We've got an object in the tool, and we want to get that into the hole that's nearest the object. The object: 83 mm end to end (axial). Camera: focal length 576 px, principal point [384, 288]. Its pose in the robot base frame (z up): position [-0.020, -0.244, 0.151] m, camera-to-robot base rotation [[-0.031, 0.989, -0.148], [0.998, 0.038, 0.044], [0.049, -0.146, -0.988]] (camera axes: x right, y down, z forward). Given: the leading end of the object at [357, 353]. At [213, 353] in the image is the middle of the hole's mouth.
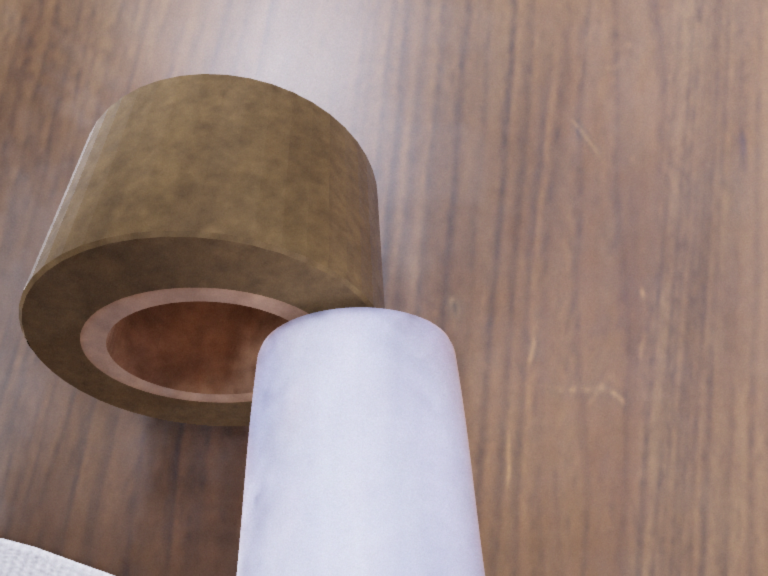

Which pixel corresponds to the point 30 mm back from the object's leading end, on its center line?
[360, 525]
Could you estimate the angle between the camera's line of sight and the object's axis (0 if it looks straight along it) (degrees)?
57.9°
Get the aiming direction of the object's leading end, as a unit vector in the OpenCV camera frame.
[-0.05, -0.78, 0.62]
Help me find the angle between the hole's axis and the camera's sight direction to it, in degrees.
59.0°
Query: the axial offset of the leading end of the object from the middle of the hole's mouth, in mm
0 mm
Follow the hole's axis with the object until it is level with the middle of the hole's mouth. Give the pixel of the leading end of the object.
[357, 351]
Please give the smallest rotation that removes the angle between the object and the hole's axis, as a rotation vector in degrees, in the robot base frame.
[0, 0, 0]
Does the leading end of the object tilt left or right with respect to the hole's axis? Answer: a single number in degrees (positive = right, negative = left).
0.3
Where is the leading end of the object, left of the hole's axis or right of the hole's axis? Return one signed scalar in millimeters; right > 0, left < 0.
25
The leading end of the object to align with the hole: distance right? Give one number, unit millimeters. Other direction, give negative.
-25
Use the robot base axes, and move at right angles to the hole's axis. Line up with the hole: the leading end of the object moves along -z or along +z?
+z
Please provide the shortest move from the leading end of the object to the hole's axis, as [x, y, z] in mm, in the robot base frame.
[1.2, -25.4, 0.6]
